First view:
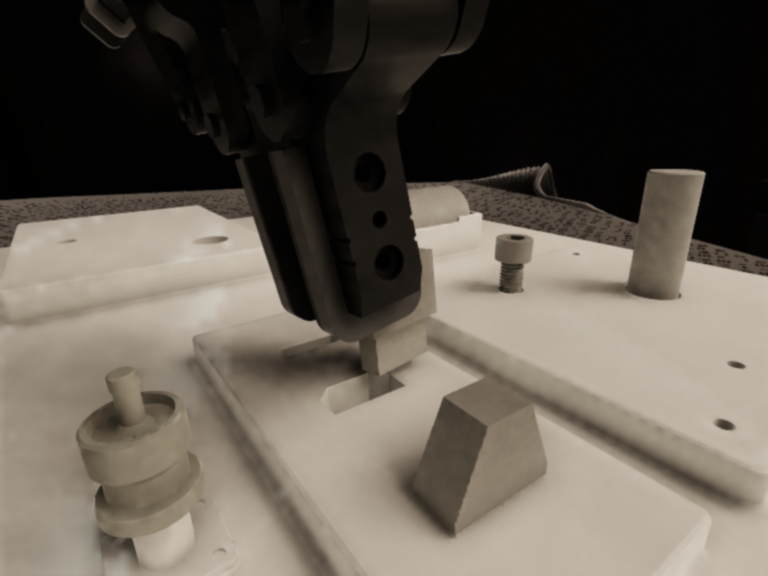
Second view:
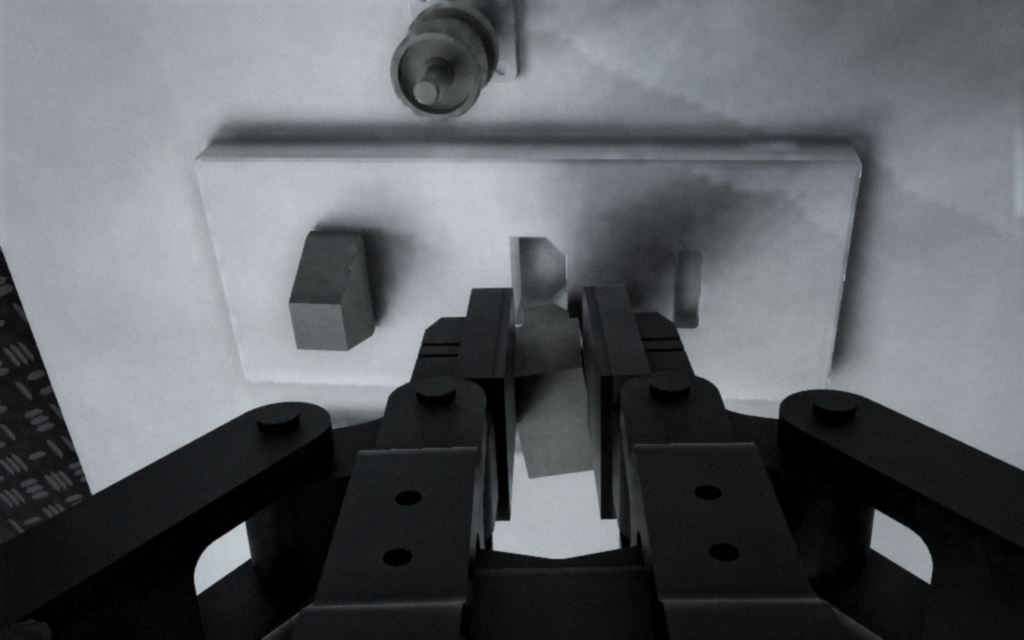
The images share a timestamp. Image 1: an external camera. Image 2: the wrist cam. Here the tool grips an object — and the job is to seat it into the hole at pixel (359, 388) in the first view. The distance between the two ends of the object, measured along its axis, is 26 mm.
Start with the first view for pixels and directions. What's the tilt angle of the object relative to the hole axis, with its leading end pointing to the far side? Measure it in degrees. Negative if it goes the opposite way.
-5
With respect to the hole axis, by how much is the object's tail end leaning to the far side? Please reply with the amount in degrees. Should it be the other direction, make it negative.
5
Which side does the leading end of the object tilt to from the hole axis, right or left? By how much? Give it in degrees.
5° right
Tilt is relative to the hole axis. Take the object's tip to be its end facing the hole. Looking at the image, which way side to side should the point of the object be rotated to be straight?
Left
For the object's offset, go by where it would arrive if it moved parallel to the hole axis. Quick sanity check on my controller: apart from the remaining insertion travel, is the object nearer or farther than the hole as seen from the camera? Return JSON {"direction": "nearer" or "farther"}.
{"direction": "farther"}
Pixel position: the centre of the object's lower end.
[392, 359]
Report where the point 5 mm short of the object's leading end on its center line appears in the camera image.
[390, 340]
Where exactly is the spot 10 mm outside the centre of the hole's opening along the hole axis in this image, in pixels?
[358, 350]
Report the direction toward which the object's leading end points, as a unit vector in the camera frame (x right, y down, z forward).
[0.10, 0.96, 0.26]
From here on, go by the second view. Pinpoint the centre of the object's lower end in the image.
[551, 342]
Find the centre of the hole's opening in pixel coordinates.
[539, 282]
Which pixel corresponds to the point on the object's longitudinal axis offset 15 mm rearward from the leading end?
[553, 387]
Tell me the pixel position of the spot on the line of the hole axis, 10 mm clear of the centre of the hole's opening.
[533, 310]
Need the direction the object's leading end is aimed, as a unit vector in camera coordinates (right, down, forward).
[0.02, -0.51, 0.86]
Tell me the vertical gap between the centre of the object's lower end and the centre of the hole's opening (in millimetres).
3
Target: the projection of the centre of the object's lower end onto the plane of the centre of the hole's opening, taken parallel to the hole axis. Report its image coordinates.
[552, 333]
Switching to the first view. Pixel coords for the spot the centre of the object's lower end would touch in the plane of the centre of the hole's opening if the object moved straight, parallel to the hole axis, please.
[393, 370]
